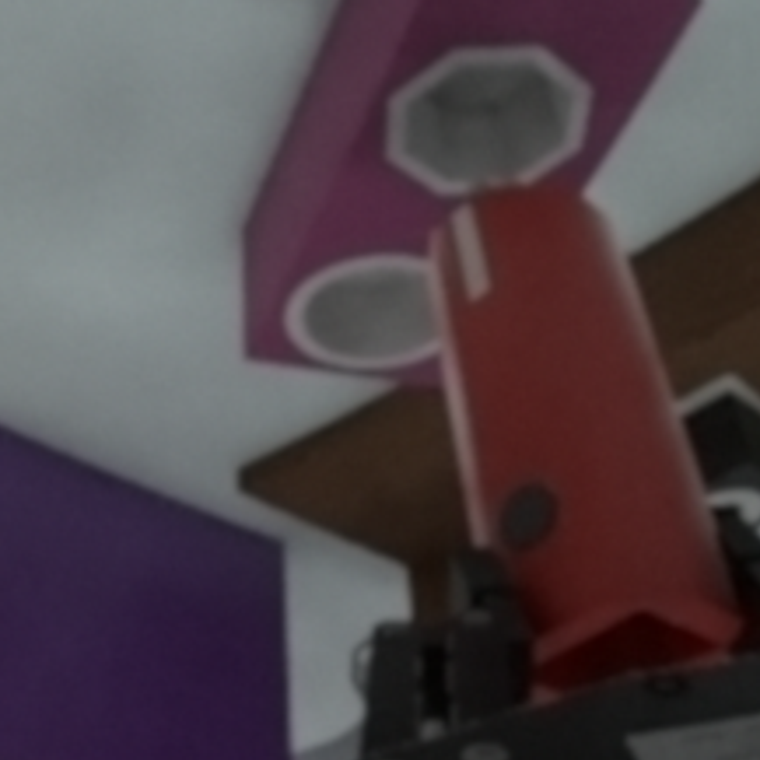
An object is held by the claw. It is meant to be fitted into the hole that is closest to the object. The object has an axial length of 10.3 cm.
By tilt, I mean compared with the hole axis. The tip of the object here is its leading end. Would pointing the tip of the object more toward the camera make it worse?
No

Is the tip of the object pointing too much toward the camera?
No

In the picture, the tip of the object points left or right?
left
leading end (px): (504, 198)
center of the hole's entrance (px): (488, 124)
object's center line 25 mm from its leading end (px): (528, 288)
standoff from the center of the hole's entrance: 21.2 mm
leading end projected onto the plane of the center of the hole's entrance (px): (489, 123)
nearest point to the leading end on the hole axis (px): (504, 199)
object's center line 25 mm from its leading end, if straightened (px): (524, 298)
